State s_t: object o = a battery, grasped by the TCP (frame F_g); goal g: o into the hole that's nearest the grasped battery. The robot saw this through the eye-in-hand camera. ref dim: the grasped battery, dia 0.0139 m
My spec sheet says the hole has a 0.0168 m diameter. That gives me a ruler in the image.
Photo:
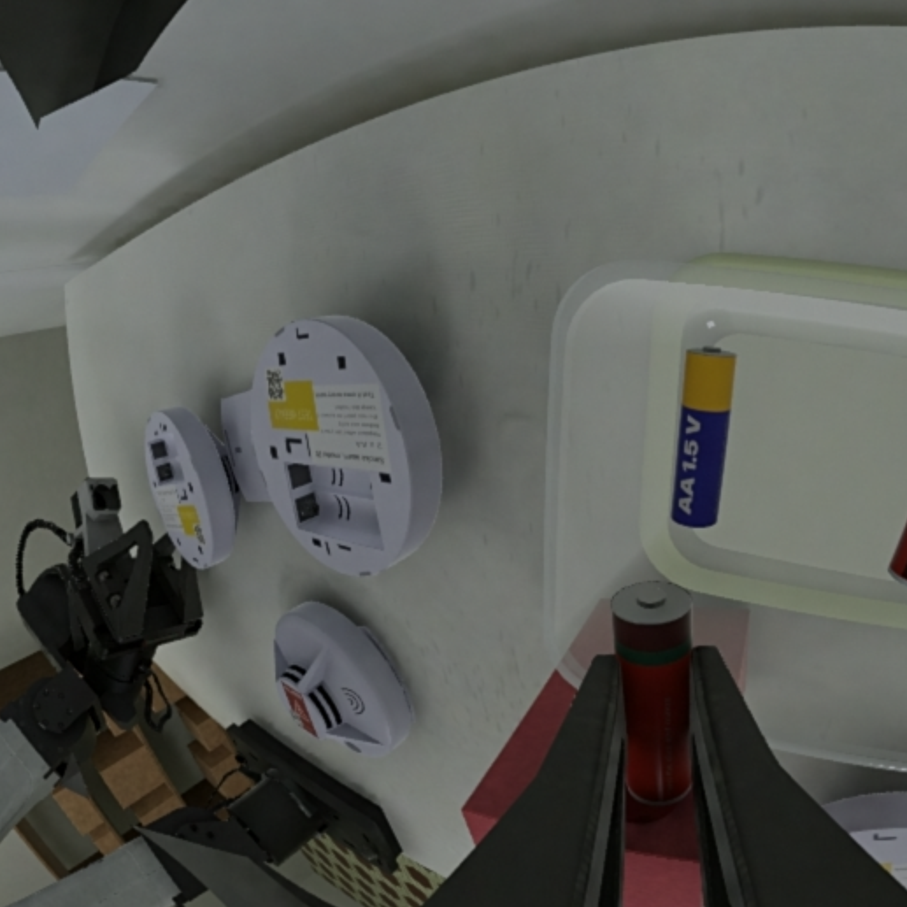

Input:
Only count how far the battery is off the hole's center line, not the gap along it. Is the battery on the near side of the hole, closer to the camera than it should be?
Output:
No
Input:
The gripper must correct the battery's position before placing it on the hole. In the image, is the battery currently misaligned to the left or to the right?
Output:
To the right
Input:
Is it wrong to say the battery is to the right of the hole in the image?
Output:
No
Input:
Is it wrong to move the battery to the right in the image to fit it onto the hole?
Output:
Yes
